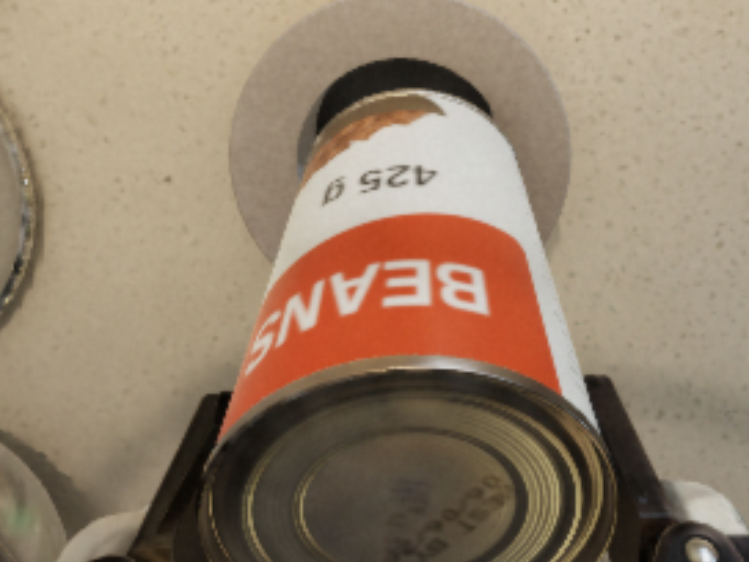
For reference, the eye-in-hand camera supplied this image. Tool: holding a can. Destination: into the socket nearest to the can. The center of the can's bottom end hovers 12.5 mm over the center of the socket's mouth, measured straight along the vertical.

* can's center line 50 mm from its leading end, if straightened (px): (408, 250)
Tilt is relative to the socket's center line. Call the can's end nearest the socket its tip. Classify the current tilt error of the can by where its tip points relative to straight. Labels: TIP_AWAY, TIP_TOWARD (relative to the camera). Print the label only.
TIP_TOWARD
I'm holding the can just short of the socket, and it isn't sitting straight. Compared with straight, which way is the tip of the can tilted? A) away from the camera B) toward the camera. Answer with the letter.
B
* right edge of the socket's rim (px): (505, 171)
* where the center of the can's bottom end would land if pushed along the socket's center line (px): (413, 177)
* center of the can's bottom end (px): (412, 188)
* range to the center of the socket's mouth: 22.8 cm
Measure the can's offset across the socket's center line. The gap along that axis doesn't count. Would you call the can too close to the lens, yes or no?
No
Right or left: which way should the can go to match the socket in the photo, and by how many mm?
Left, 4.8 mm
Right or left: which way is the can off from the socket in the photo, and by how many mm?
Right, 4.8 mm
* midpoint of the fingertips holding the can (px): (412, 388)
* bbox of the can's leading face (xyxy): [303, 88, 521, 276]
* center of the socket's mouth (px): (401, 161)
